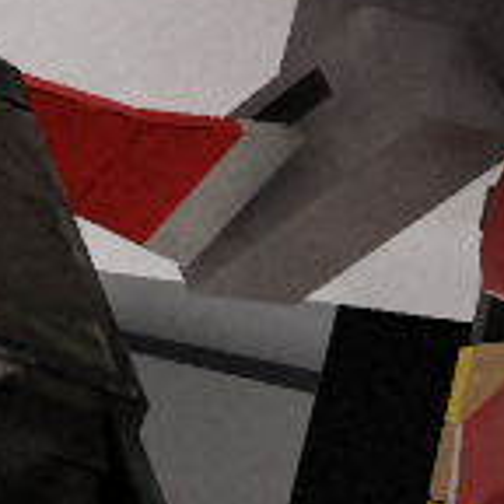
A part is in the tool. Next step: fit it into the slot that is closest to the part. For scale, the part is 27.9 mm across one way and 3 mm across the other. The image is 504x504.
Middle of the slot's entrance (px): (253, 134)
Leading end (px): (240, 197)
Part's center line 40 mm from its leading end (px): (51, 145)
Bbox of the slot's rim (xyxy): [178, 65, 332, 201]
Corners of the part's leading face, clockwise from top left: (295, 124), (306, 139), (186, 269), (176, 253)
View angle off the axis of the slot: 38°
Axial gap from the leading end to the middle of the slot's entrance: 1.0 mm
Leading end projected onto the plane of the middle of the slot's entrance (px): (244, 198)
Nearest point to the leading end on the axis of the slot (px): (249, 134)
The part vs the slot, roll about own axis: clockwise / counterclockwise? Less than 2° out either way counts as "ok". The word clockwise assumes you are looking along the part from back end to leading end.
Counterclockwise
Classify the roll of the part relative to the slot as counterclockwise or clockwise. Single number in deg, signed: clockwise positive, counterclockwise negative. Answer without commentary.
-11
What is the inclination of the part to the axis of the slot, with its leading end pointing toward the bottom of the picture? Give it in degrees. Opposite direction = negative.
4
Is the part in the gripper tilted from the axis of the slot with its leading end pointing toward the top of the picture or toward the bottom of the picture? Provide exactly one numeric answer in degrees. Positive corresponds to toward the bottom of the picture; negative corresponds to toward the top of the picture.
4
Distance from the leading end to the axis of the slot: 9.3 mm
